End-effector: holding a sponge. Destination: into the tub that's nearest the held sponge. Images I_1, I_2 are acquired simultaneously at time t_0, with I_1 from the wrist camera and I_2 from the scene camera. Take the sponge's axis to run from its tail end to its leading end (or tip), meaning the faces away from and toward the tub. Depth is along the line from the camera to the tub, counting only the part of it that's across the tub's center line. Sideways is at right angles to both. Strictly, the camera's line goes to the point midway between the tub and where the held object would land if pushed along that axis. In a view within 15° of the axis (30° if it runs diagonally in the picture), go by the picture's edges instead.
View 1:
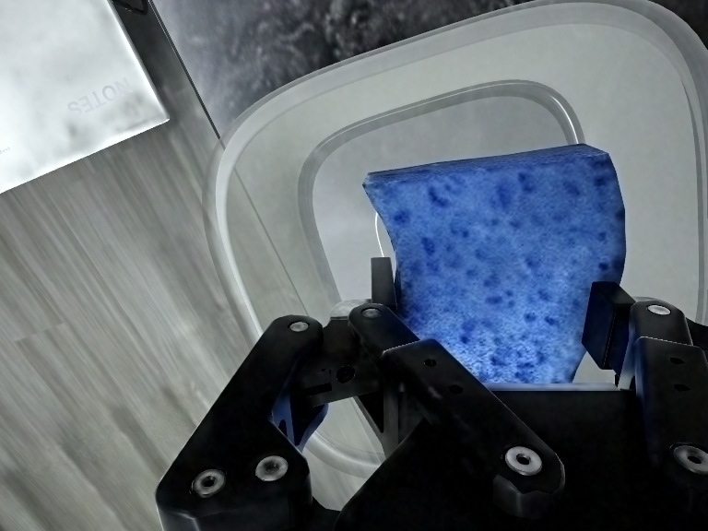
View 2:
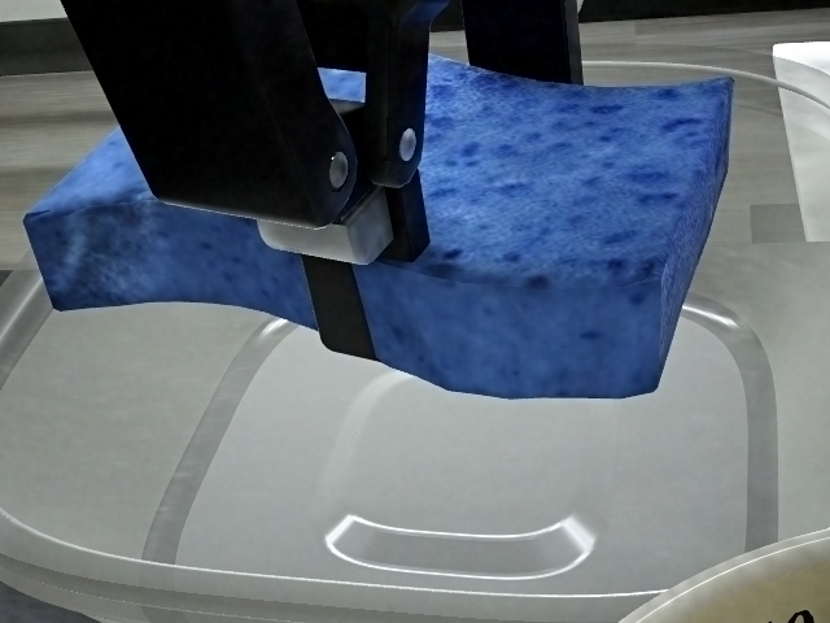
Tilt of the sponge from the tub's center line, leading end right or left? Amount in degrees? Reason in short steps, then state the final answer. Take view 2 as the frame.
Leading end at [400, 244]
10 mm back along its center line: [393, 200]
If it were straight, that would be at [393, 200]
The difference has a component of 0.4 px left
At about 5.25 px/mm, that's 0.4 / 5.25 = 0.1 mm
Its tail end leans asin(0.1 / 10) = 1° that way, so its leading end points right
Answer: 1 deg right

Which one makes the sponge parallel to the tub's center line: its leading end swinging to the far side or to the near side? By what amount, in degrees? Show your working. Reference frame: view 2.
Leading end at [400, 244]
10 mm back along its center line: [393, 200]
If it were straight, that would be at [393, 200]
The difference has a component of 0.3 px to the far side
At about 2.76 px/mm, that's 0.3 / 2.76 = 0.1 mm
Its tail end leans asin(0.1 / 10) = 1° that way, so its leading end points to the near side
Answer: 1 deg to the far side

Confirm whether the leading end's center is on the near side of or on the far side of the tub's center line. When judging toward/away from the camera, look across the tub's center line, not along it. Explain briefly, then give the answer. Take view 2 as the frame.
View 2: leading end at [400, 244], tub at [443, 259]
View 1: leading end at [476, 313], tub at [467, 289]
Let g be the gap along the axis, d the offset away from view 2's camera, and s the offset to the right in view 2
s ≈ -7.9 mm
In view 2 it looks 4.2 mm out along the axis: 0.82 g + 0.57 d + 0.01 s = 4.2
In view 1 it looks -0.1 mm across the axis (right is positive): -0.99 d - 0.17 s = -0.1
Solving: g = 4.2 mm, d = 1.5 mm
Answer: Far side
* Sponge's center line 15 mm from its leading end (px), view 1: [483, 334]
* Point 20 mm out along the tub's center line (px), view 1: [477, 316]
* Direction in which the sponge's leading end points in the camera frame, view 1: [0.06, -0.40, 0.91]
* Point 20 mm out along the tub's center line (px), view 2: [432, 172]
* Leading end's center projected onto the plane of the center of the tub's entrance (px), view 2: [403, 261]
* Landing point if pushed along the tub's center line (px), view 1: [474, 307]
